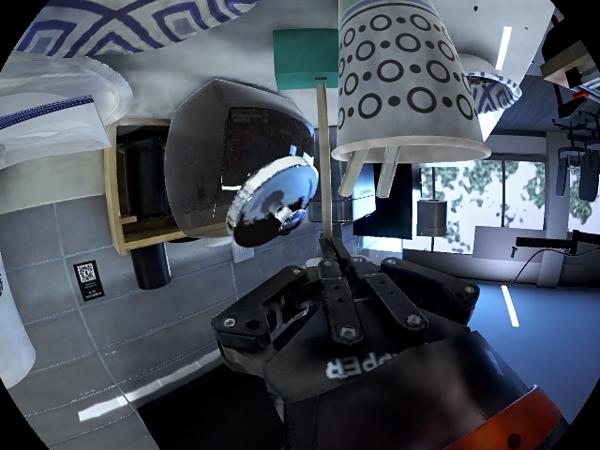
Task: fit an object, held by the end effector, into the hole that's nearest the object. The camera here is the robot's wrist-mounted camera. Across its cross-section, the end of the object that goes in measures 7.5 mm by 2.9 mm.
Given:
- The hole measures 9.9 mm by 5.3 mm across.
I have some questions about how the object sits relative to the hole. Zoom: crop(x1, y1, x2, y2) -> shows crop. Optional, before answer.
crop(260, 40, 360, 140)
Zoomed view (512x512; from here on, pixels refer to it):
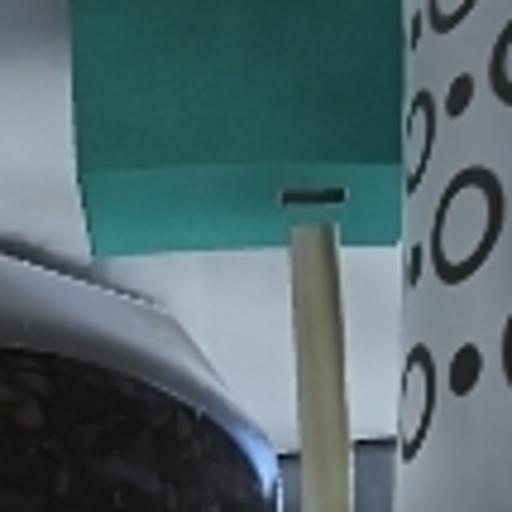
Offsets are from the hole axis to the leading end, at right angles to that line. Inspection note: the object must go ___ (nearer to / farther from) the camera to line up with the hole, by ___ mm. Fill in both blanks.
Farther from, 3 mm
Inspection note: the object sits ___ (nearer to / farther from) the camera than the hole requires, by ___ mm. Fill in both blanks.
Nearer to, 3 mm
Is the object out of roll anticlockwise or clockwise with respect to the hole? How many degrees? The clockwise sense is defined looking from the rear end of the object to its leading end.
Unclear from this view: somewhere between 9° clockwise and 36° anticlockwise. A closer look or another angle would help.
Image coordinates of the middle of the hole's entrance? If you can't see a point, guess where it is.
(312, 197)
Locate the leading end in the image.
(313, 228)
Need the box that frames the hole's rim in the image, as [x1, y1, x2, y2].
[279, 190, 346, 205]
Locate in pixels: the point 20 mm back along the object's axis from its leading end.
(321, 347)
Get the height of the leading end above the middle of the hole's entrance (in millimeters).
7
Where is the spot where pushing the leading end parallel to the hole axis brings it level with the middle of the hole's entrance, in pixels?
(309, 189)
